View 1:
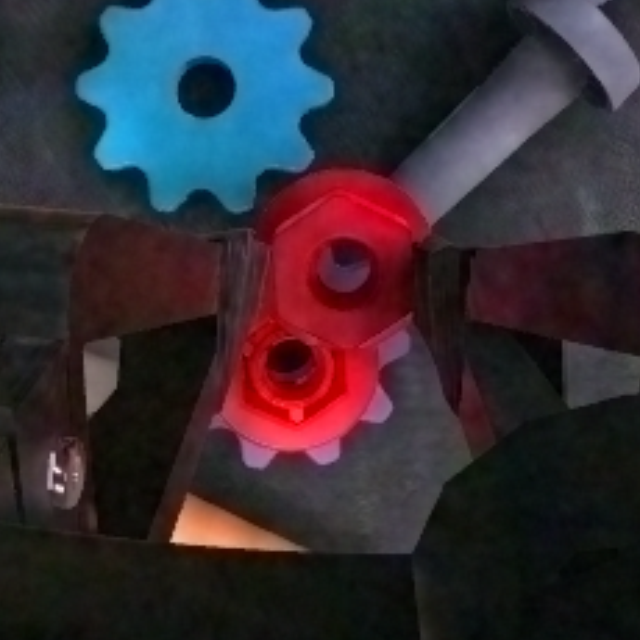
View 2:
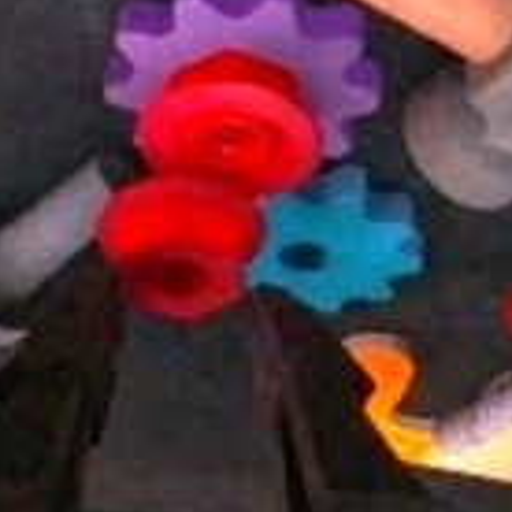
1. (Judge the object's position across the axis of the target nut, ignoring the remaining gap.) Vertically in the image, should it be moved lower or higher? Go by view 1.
Lower
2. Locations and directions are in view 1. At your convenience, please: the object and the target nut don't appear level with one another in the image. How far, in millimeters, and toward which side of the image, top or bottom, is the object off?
Toward the top, 21.7 mm
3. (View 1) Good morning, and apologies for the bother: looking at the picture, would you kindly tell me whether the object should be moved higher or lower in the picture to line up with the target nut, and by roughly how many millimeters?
Lower, by 21.7 mm
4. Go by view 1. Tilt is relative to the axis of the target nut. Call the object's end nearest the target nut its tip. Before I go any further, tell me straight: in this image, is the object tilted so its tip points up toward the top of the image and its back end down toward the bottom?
Yes
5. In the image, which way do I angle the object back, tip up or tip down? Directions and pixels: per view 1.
Tip down
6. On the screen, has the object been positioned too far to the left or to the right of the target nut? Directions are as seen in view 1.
It has been positioned too far to the right.
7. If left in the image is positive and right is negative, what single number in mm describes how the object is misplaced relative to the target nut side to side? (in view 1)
-9.2 mm
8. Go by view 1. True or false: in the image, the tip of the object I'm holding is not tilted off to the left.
True
